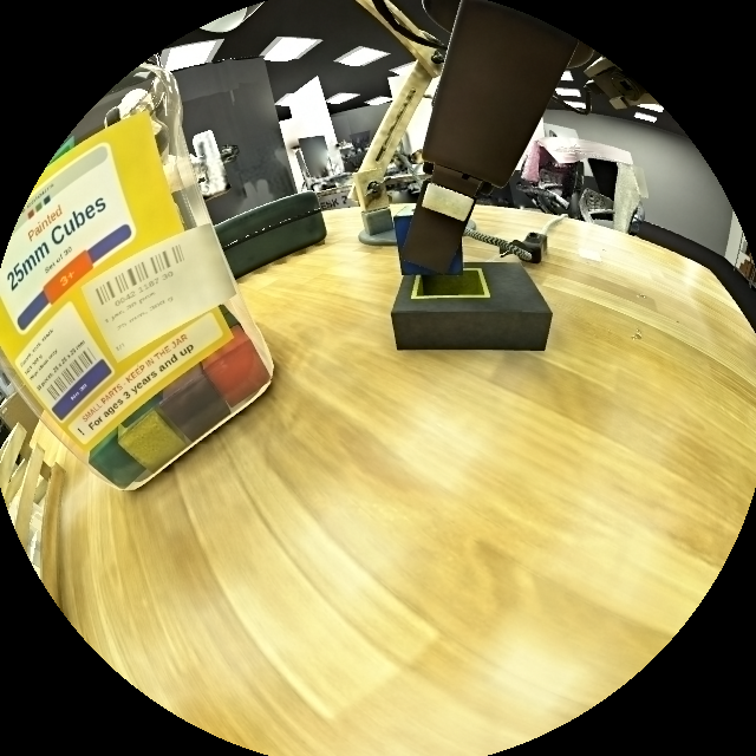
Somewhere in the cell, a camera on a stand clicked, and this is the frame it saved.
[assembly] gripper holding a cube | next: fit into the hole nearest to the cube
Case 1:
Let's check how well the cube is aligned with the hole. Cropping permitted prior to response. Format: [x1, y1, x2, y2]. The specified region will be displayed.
[330, 170, 520, 360]
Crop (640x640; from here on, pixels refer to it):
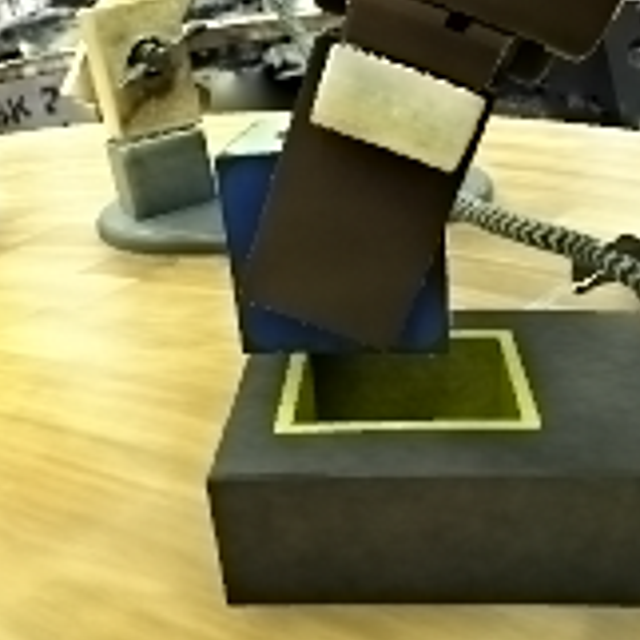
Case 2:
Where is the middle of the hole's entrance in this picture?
[405, 374]
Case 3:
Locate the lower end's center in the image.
[353, 316]
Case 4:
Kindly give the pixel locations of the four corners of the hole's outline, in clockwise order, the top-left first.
[307, 341], [498, 335], [523, 420], [291, 425]
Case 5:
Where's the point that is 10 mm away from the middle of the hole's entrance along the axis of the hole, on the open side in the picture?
[401, 313]
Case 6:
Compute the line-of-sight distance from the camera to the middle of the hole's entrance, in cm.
14.2 cm
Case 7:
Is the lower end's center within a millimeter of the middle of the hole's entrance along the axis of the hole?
No
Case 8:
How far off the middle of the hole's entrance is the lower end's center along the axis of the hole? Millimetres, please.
8.0 mm
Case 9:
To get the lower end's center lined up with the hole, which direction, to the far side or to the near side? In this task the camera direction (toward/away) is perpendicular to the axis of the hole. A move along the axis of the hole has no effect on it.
Near side
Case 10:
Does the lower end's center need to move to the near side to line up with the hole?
Yes
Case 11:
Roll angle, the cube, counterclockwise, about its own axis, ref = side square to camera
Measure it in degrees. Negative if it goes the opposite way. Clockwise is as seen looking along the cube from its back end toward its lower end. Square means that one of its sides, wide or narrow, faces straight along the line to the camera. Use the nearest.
-7
